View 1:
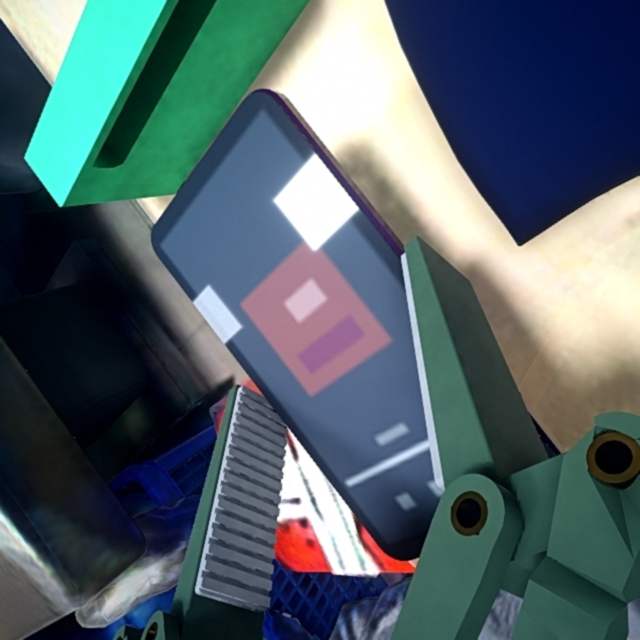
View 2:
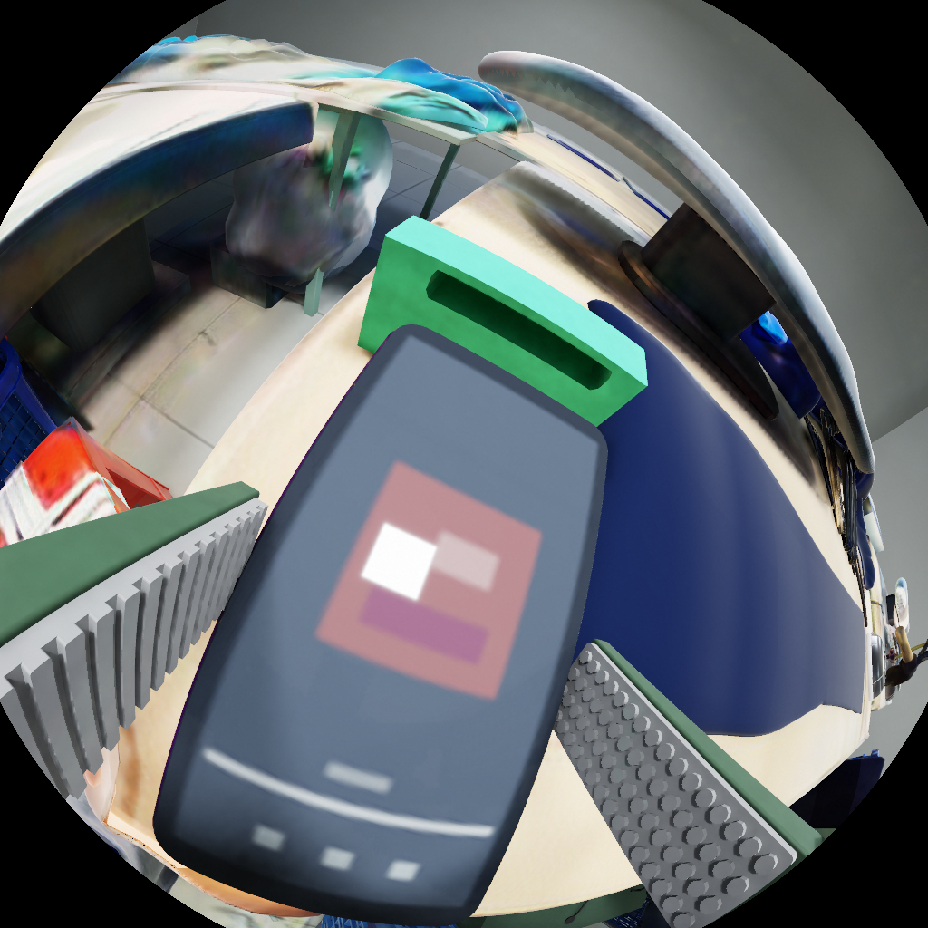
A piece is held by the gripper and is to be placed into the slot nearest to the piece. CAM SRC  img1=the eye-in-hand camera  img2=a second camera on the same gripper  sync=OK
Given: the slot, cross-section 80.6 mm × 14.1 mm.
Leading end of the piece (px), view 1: (199, 166)
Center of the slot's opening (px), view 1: (151, 86)
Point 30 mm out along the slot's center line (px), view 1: (201, 153)
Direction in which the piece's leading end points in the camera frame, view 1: [-0.61, -0.79, 0.04]
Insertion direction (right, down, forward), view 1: [-0.60, -0.80, 0.05]
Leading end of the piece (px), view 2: (509, 380)
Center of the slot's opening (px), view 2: (521, 331)
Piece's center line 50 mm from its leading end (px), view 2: (457, 529)
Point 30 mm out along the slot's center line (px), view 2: (504, 380)
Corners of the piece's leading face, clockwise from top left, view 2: (416, 318), (603, 427), (588, 438), (408, 336)
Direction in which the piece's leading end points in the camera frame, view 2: [0.31, -0.80, 0.52]
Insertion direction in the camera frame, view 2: [0.30, -0.79, 0.53]
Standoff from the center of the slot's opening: 36.0 mm
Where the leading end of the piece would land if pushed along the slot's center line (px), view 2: (530, 320)
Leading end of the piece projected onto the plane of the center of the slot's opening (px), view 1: (136, 83)
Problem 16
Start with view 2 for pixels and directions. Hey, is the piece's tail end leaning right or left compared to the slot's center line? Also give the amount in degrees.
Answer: 0°
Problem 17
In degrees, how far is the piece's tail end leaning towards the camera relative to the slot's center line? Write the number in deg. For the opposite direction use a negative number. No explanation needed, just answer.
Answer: -1
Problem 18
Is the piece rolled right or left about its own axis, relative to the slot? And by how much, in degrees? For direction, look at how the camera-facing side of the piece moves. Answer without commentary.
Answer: Right, 1°
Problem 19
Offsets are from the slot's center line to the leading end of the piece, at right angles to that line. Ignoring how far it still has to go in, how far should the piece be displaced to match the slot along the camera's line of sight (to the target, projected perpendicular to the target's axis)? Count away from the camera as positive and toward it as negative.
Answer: +6.2 mm
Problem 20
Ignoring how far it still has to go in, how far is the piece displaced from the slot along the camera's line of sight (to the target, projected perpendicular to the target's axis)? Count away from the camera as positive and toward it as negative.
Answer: -6.2 mm
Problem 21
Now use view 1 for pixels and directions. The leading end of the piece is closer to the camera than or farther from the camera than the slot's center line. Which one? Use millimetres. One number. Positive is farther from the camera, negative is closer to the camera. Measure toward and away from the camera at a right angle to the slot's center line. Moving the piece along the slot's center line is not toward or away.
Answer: -5.5
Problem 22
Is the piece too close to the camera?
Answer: Yes.
